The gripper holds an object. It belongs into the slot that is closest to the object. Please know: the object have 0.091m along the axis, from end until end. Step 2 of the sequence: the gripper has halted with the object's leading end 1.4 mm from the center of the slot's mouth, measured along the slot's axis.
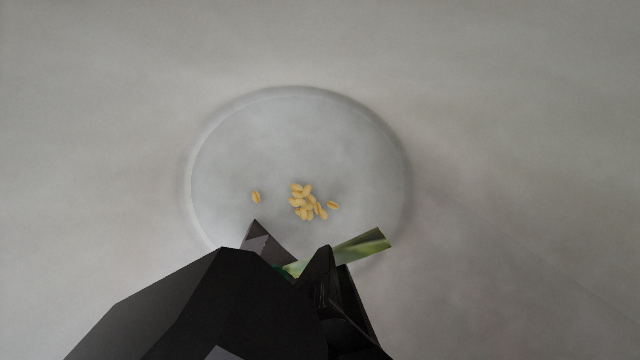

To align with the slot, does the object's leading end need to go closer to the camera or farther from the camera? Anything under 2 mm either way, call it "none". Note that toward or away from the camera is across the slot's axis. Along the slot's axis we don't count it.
Closer

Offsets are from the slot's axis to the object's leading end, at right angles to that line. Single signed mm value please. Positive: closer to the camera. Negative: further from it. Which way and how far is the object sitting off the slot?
-9.4

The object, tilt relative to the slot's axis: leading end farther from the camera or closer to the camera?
Closer

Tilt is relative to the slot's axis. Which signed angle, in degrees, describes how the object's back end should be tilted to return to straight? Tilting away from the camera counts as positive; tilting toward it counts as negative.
-3°
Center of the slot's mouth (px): [280, 274]
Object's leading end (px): [288, 271]
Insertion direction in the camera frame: [-0.84, 0.32, 0.44]
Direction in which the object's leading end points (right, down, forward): [-0.83, 0.45, 0.32]
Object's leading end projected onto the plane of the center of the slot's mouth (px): [287, 271]
